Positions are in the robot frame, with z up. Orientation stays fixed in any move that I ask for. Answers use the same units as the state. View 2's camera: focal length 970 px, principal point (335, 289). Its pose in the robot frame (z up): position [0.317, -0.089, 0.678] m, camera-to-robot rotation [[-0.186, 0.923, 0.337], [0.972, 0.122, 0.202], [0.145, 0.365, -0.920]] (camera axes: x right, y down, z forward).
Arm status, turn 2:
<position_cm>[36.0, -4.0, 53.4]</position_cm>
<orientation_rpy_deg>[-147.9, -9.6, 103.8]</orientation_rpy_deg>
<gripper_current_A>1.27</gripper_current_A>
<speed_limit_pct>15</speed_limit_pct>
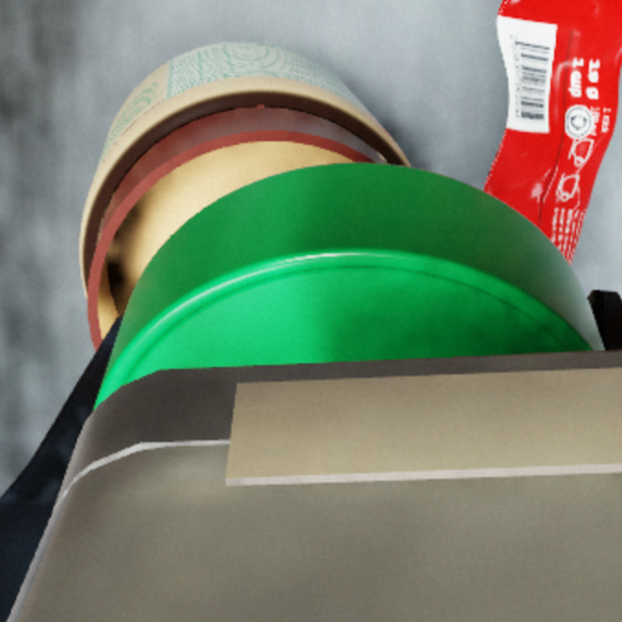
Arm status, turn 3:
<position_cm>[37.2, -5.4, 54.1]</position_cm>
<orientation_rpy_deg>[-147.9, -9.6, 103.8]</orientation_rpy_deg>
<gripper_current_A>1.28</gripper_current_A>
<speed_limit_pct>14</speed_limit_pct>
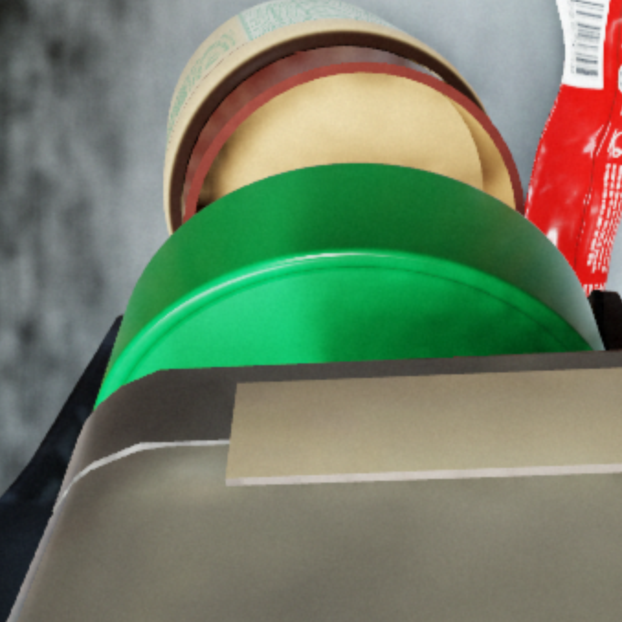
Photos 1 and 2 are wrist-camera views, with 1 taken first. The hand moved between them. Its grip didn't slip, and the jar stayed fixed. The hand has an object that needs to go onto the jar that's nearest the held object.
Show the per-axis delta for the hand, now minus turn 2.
[1.2, -1.4, 0.7]
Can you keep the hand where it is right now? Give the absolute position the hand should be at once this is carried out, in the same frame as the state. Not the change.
[37.2, -5.4, 54.1]
